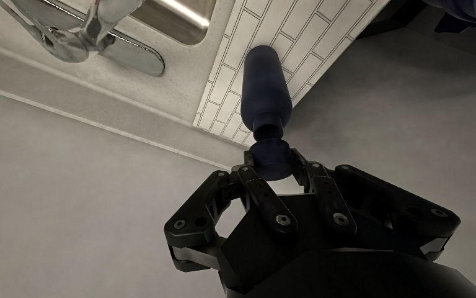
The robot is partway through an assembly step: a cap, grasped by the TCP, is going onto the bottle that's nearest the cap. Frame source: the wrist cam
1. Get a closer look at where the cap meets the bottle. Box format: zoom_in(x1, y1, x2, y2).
zoom_in(200, 90, 310, 200)
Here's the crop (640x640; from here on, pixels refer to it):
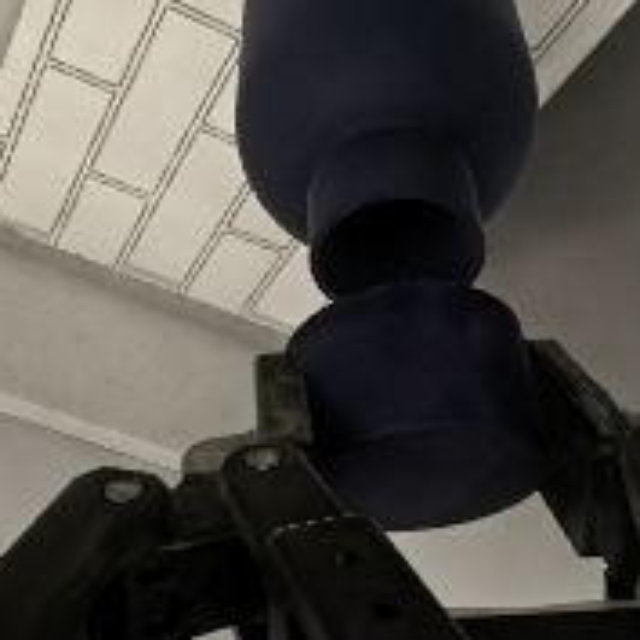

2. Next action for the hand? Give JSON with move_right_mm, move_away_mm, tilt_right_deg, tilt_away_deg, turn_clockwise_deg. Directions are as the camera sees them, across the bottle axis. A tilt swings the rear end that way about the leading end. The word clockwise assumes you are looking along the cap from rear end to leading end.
{"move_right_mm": 0.9, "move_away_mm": 8.2, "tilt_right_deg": -3, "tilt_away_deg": -10, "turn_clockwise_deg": 0}

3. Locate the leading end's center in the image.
[399, 347]

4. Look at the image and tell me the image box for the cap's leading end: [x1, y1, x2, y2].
[283, 277, 519, 404]

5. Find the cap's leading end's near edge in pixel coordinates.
[394, 280]

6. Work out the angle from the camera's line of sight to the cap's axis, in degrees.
59°

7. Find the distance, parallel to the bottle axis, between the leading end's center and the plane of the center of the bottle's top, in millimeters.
31.7 mm

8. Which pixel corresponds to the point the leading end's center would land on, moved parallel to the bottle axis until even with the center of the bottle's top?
[388, 230]

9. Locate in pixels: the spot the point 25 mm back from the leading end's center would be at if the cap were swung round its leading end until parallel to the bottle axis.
[410, 462]
